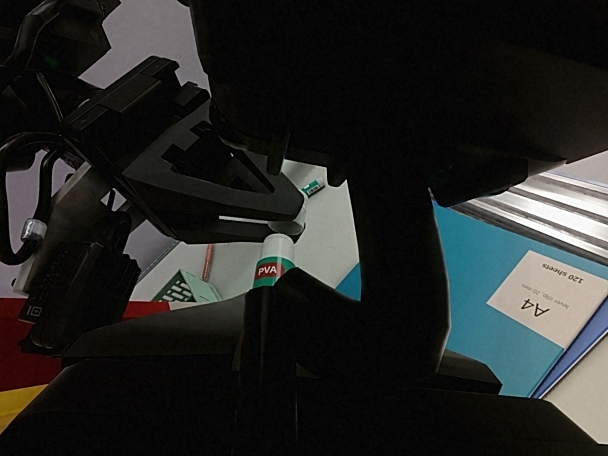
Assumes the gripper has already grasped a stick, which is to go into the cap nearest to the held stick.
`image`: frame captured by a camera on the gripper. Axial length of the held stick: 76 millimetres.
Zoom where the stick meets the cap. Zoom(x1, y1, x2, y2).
zoom(220, 190, 340, 310)
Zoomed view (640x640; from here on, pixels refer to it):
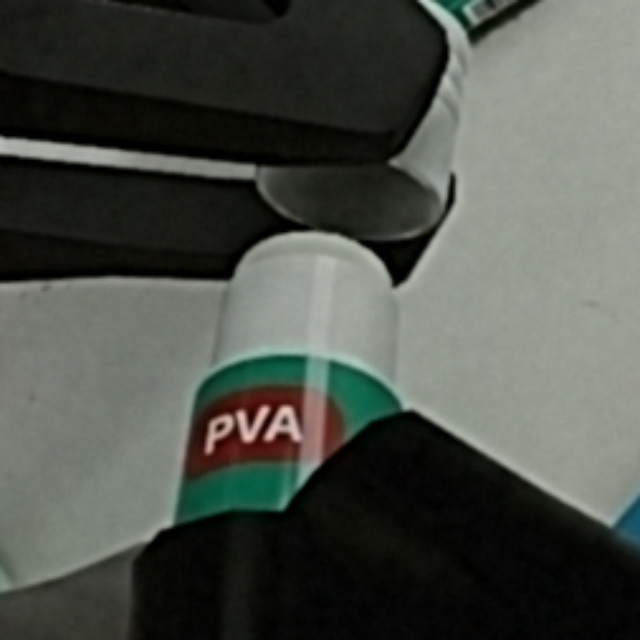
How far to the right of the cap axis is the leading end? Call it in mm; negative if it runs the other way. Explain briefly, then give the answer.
Leading end at (314, 280), cap at (349, 195)
Gap along the axis ≈ 9.9 mm
Pushed straight in, it lands at (332, 194)
Its miss has a component of 16.7 px left
Scale that way ≈ 9.8 px/mm
Offset = 16.7 / 9.8 = 1.7 mm
Answer: -1.7
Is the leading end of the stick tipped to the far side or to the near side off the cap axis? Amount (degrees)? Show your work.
If it were straight, the stick would be seen about 65° from end-on
It's seen about 51° from end-on
Its rear end leans 65 - 51 = 14° to the near side, so its leading end points to the far side
Answer: Far side, 14 deg
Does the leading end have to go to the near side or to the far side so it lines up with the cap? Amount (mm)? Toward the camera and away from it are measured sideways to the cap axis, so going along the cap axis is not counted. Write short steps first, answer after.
Leading end at (314, 280), cap at (349, 195)
Gap along the axis ≈ 9.9 mm
Pushed straight in, it lands at (332, 194)
Its miss has a component of 2.3 px to the far side
Scale that way ≈ 4.62 px/mm
Offset = 2.3 / 4.62 = 0.5 mm
Answer: Near side, 0.5 mm
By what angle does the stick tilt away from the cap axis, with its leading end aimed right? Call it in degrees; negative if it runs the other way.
-5
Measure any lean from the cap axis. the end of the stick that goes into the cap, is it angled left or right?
left
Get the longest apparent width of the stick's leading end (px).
159 px
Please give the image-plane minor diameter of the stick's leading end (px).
100 px
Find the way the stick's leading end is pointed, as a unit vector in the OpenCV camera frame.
[0.02, -0.74, 0.68]
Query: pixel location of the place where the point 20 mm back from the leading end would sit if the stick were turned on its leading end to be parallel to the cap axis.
(273, 472)
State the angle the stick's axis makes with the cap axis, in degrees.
15 deg
